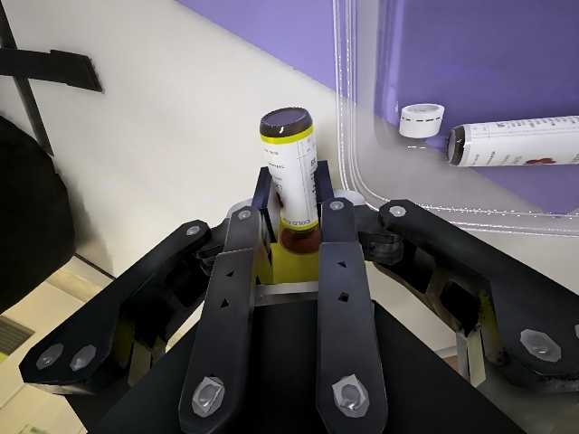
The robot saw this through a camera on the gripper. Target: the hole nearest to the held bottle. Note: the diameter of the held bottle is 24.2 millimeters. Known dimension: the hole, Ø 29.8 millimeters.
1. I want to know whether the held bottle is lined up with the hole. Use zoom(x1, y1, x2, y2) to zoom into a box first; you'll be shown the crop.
zoom(160, 100, 400, 340)
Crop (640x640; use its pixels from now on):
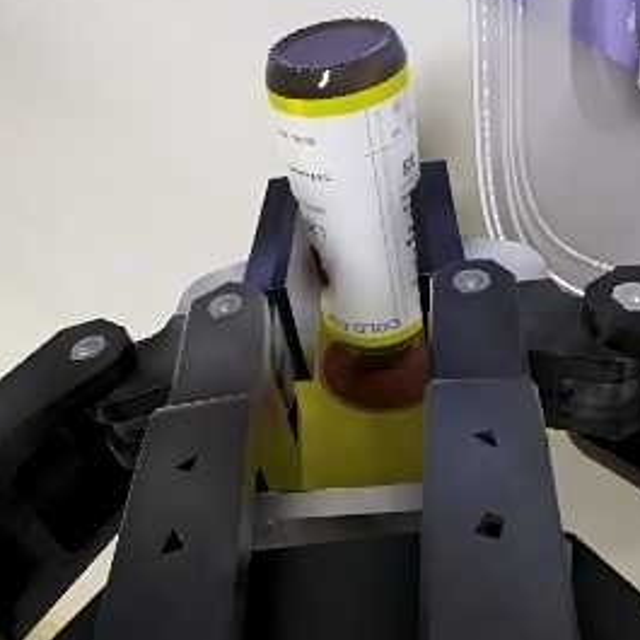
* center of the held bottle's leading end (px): x=383, y=340
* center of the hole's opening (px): x=386, y=362
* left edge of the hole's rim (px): x=323, y=370
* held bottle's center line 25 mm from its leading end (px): x=369, y=258
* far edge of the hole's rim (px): x=380, y=322
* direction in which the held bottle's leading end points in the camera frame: [0.16, 0.72, 0.68]
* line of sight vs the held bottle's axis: 44°
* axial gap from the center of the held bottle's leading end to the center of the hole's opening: 3 mm
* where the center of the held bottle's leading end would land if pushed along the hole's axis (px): x=385, y=350
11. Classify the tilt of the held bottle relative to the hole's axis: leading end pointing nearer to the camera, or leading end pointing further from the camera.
further
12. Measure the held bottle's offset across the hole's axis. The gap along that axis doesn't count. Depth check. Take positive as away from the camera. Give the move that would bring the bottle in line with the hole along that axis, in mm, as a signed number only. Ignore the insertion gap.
-4
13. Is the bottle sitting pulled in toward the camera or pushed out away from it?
Pushed out away from the camera, 4 mm.
